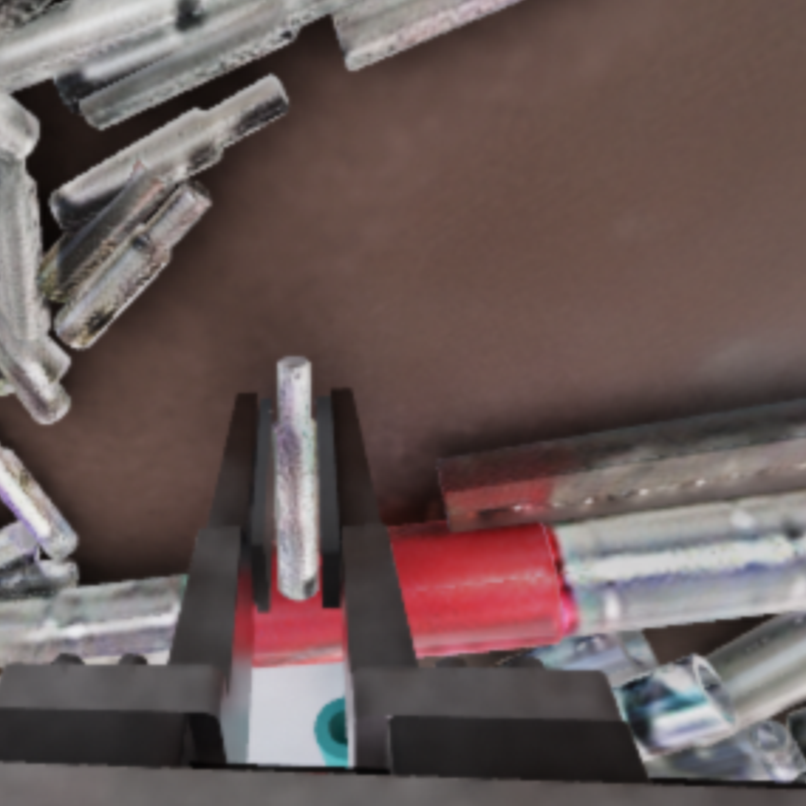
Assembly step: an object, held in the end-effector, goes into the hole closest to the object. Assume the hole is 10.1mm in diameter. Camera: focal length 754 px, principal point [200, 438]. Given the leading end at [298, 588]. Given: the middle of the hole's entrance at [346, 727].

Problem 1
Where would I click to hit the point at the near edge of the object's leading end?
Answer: [303, 601]
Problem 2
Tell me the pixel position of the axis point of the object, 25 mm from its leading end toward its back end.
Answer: [296, 496]
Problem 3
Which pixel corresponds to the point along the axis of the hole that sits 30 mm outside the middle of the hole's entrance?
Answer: [328, 667]
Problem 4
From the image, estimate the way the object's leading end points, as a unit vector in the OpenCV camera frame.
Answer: [0.08, 0.86, 0.50]
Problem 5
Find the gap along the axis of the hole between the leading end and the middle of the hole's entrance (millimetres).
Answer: 58
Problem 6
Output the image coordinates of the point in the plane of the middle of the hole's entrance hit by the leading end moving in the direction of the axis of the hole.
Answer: [338, 717]
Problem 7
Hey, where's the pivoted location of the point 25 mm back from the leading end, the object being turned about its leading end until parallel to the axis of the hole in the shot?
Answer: [275, 513]
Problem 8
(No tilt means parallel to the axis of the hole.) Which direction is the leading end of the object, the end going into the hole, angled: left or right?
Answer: left
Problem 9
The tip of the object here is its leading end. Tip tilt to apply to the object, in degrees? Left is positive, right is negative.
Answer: -12°
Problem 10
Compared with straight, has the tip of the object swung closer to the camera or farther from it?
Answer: closer
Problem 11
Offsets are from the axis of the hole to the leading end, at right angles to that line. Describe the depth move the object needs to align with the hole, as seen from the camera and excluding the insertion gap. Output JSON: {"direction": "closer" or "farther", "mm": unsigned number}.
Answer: {"direction": "closer", "mm": 3}
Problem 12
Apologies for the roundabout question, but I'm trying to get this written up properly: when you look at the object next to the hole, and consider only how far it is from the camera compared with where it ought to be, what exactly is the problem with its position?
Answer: It's too far from the camera
